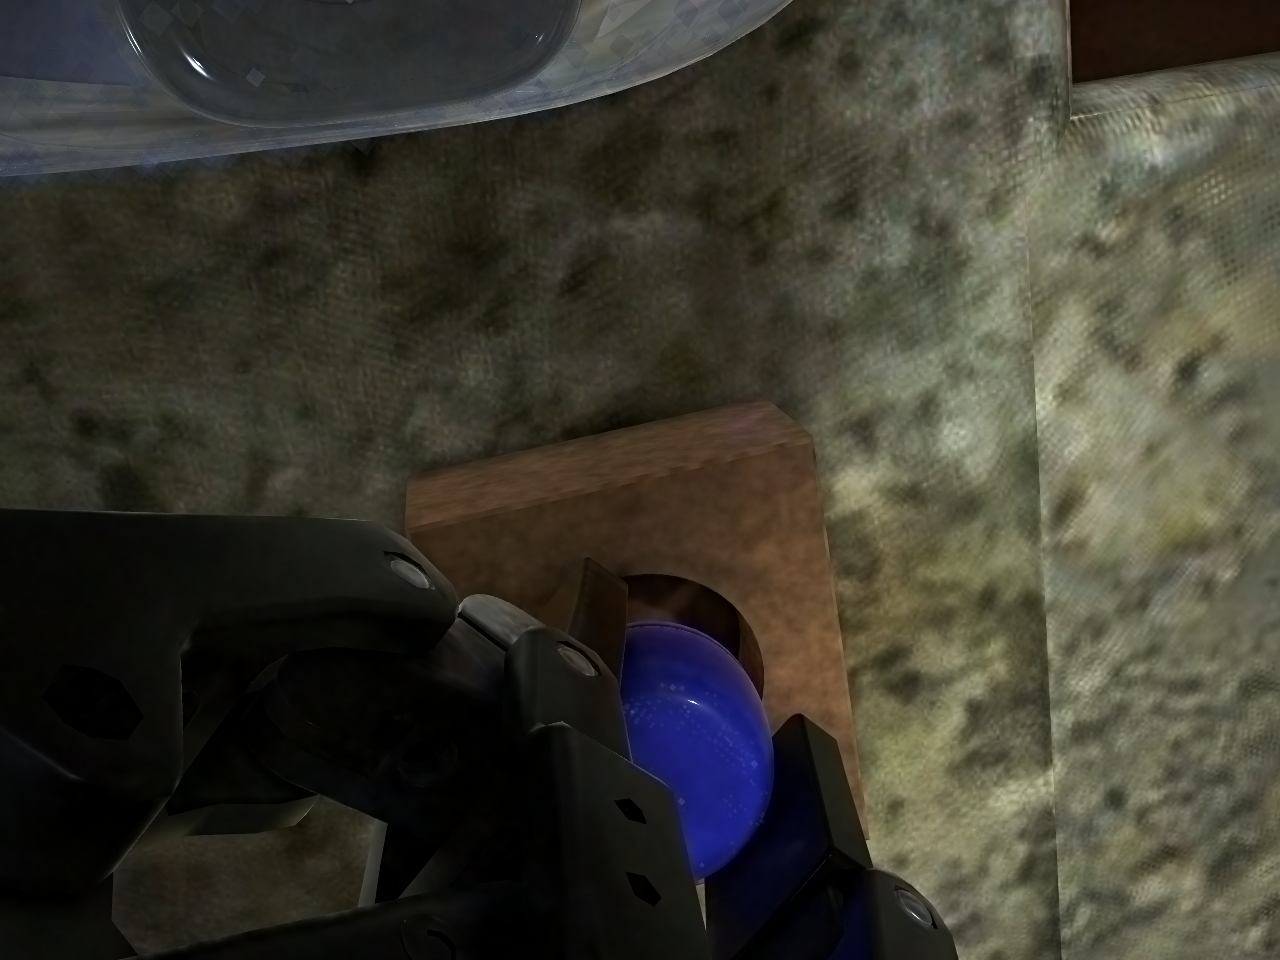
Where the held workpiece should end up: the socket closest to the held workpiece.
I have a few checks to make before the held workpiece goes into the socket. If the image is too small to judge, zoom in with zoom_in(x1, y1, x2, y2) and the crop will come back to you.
zoom_in(430, 470, 830, 870)
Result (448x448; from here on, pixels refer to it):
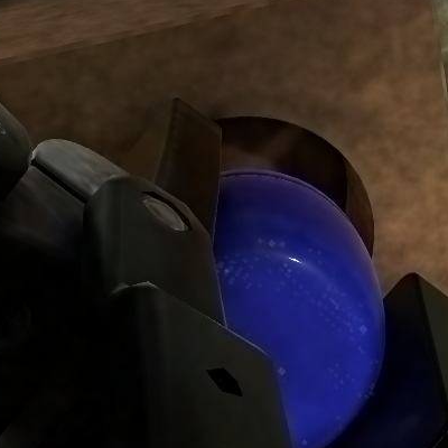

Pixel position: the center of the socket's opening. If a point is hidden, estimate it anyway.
(238, 248)

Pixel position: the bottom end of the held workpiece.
(248, 275)

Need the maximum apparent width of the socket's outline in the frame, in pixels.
282 px

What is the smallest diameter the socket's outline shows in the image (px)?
249 px

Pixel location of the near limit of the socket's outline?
(191, 126)

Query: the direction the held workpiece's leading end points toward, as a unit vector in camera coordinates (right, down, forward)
[0.01, -0.21, 0.98]

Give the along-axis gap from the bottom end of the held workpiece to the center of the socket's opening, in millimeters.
7.4 mm

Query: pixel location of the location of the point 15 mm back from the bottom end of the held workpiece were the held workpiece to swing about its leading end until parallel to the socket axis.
(272, 336)

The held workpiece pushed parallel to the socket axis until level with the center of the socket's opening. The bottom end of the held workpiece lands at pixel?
(238, 248)

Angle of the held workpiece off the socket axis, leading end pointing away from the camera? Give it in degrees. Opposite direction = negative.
8

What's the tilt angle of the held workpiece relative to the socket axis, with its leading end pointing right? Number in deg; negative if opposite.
8

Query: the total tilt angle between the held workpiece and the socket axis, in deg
11 degrees
